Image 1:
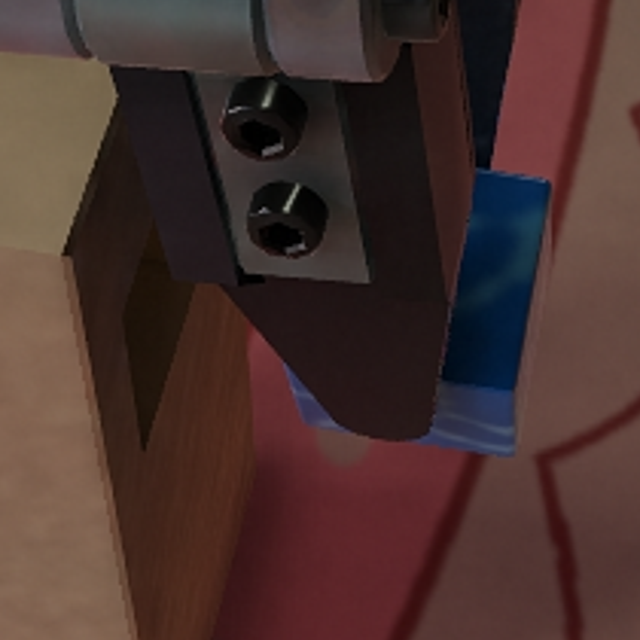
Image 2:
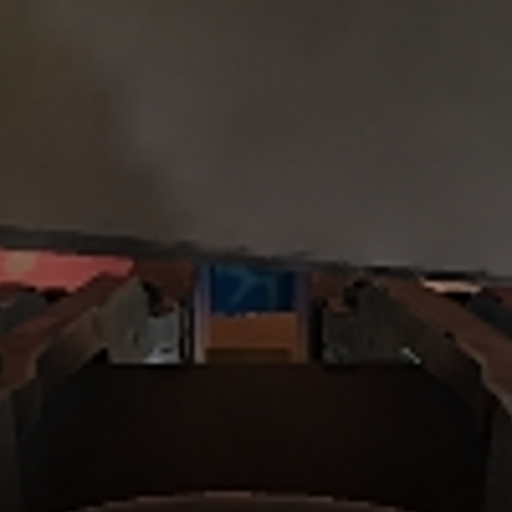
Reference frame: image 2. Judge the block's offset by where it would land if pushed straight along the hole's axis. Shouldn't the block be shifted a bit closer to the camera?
No
